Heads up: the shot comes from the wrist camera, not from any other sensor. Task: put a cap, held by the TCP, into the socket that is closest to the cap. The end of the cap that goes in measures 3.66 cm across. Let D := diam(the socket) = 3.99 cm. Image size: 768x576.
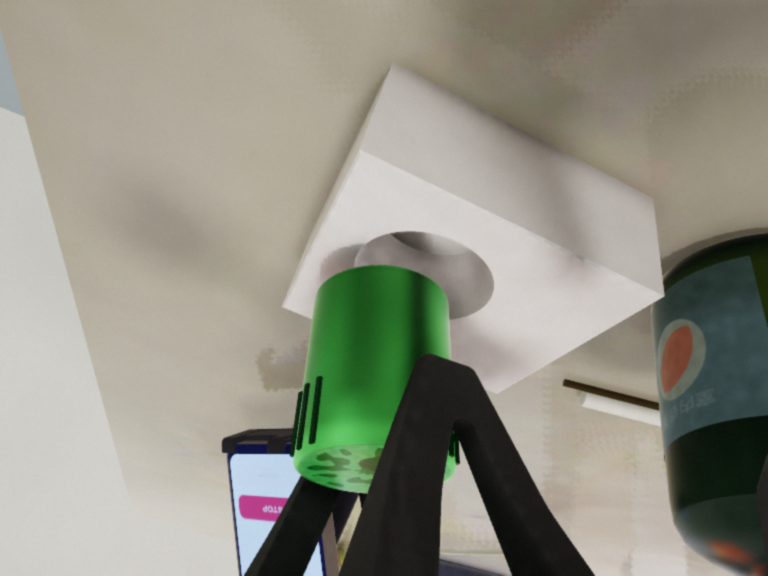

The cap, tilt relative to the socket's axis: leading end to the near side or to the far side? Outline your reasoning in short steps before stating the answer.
If it were straight, the cap would be seen about 57° from end-on
It's seen about 55° from end-on
Its back end leans 57 - 55 = 2° to the near side, so its leading end points to the far side
Final answer: far side
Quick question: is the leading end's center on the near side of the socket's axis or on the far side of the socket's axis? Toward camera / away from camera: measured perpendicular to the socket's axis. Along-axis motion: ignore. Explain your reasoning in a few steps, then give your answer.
Leading end at [381, 306], socket at [422, 280]
Gap along the axis ≈ 10.7 mm
Pushed straight in, it lands at [389, 275]
Its miss has a component of 3.6 px to the far side
Scale that way ≈ 2.1 px/mm
Offset = 3.6 / 2.1 = 1.7 mm
Final answer: far side
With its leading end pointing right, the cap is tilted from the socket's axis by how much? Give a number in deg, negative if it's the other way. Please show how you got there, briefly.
Leading end at [381, 306]
30 mm back along its center line: [376, 408]
If it were straight, that would be at [354, 406]
The difference has a component of 22.3 px right
At about 4.14 px/mm, that's 22.3 / 4.14 = 5.4 mm
Its back end leans asin(5.4 / 30) = 10° that way, so its leading end points left
Final answer: -10
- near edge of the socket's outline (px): [435, 234]
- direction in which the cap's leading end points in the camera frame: [0.03, -0.80, 0.60]
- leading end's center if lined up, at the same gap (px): [415, 310]
